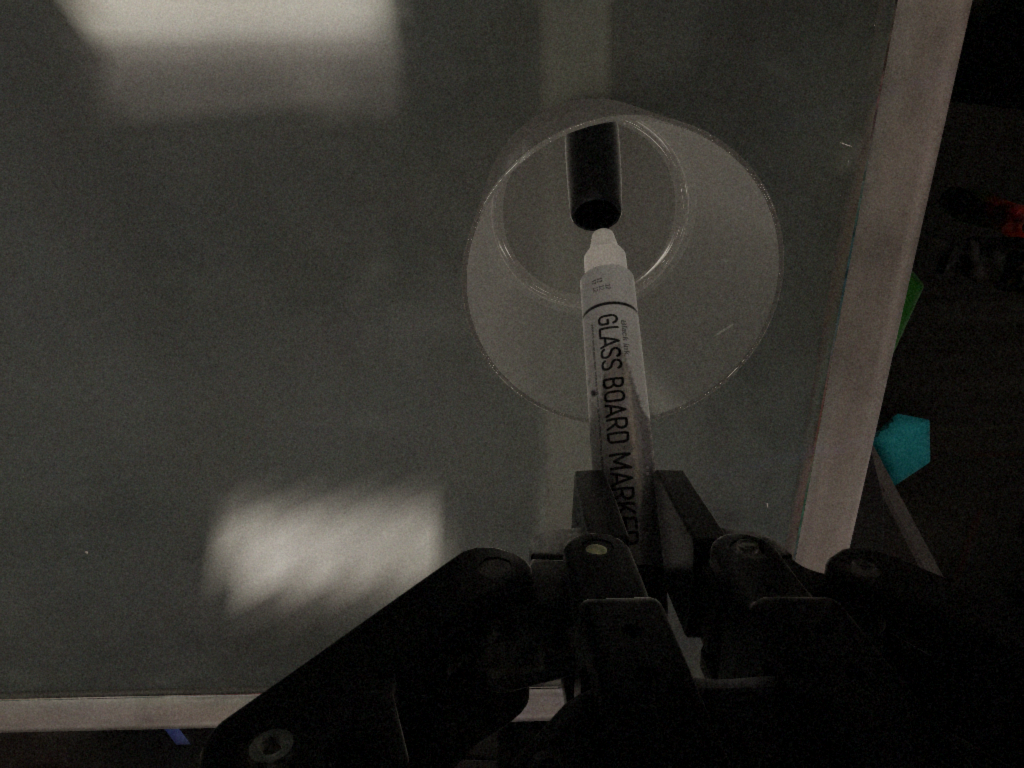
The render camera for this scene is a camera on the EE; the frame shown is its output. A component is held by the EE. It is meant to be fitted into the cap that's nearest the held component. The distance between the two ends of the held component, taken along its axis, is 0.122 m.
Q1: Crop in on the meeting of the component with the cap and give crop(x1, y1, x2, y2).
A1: crop(530, 170, 640, 280)
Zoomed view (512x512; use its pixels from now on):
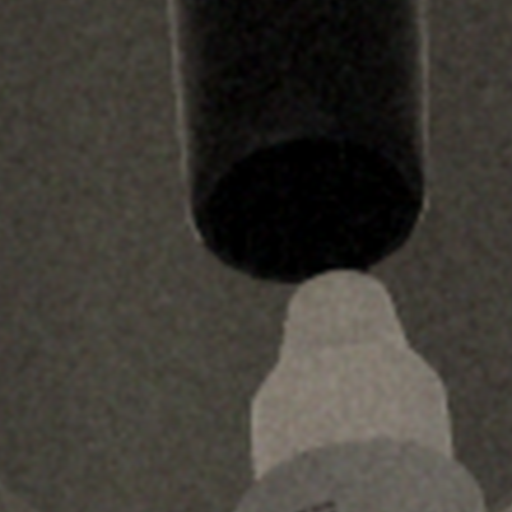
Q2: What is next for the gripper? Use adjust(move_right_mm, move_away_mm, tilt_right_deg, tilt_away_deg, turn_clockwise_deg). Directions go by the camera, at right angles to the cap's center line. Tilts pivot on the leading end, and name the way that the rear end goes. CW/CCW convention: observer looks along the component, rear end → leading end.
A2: adjust(-1.5, 0.6, -1, 1, 0)
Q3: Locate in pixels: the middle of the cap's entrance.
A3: [308, 207]
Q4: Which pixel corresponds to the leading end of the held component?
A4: [332, 230]
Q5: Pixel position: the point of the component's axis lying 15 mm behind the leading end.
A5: [348, 405]
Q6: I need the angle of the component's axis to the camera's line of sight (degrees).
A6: 47.4
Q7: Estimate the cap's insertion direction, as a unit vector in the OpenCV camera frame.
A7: [0.01, -0.88, 0.47]
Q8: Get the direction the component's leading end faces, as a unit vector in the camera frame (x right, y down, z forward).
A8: [0.00, -0.87, 0.50]
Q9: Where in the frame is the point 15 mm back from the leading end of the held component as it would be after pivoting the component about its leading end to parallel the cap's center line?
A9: [343, 409]
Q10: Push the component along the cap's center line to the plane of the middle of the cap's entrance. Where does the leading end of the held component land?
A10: [330, 199]
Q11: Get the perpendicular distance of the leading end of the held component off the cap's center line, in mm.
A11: 1.6
